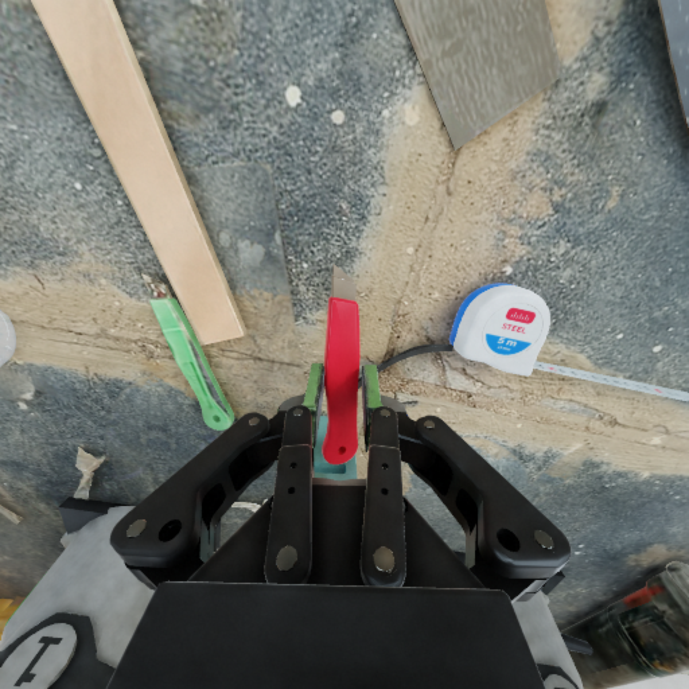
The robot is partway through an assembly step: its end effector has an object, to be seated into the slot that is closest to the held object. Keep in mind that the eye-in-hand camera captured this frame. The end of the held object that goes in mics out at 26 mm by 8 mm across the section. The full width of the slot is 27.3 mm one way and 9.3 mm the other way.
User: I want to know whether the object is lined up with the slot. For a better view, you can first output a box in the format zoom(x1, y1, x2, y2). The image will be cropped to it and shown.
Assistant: zoom(270, 350, 420, 500)
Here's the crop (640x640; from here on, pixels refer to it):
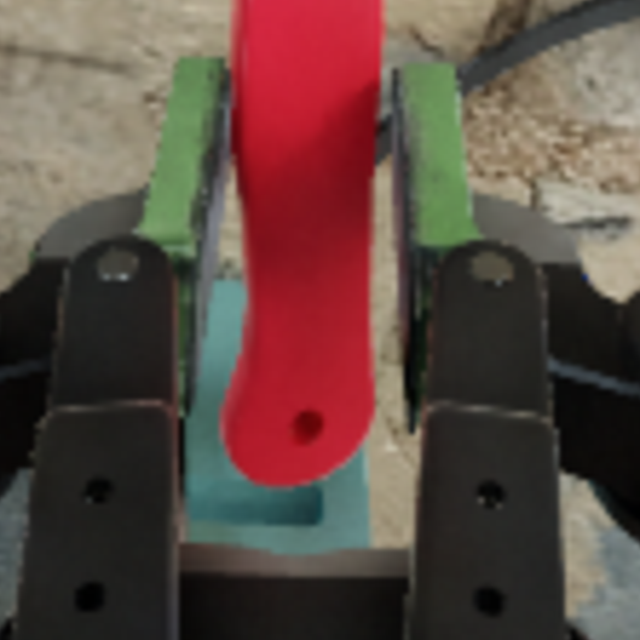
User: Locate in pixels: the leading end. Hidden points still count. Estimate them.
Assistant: x=297, y=471
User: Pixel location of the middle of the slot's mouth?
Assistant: x=245, y=501
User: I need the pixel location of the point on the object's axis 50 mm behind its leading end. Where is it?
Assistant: x=299, y=233
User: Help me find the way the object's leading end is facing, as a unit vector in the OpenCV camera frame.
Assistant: [-0.02, 0.92, 0.40]
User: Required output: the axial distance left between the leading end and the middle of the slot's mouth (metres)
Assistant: 0.008 m
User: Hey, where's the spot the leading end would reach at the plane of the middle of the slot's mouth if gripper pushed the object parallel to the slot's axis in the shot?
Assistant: x=293, y=503
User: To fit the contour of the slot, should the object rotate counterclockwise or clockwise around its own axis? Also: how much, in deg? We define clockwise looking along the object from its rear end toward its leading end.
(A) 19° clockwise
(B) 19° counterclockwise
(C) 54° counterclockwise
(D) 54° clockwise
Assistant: A
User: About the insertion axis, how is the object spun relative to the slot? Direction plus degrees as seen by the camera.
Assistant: CCW 19°
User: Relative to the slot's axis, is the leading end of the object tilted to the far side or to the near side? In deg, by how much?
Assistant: 0°
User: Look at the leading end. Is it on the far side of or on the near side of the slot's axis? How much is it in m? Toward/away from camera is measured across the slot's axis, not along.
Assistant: 0.000 m
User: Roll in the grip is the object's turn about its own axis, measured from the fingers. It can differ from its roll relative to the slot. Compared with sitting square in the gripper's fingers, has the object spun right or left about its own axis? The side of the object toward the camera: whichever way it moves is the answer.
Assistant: right
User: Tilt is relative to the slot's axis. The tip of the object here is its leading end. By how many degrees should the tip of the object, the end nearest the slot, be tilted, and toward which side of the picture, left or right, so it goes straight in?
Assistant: 4° to the left
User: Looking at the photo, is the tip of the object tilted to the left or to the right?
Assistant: To the right.
